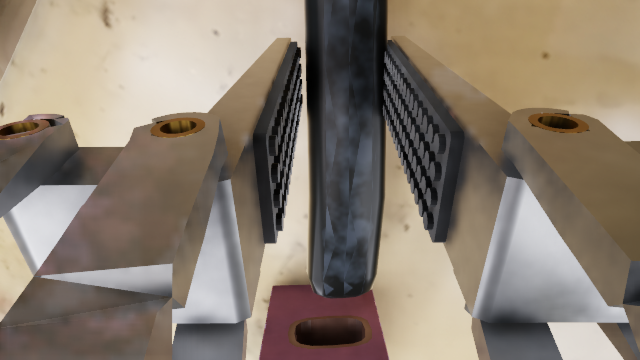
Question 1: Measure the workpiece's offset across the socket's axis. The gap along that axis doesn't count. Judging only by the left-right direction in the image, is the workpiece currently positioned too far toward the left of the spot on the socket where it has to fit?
No
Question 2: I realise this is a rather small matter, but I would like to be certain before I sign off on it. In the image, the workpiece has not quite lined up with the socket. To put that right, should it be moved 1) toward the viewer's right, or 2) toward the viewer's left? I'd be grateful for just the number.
2
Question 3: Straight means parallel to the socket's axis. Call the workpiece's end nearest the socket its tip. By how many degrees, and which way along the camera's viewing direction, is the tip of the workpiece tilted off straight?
5° away from the camera
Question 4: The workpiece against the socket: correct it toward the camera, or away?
toward the camera
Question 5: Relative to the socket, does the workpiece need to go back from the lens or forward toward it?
Forward toward the lens, 3.1 mm.
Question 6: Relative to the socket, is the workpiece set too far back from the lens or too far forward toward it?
Too far back from the lens, 3.1 mm.
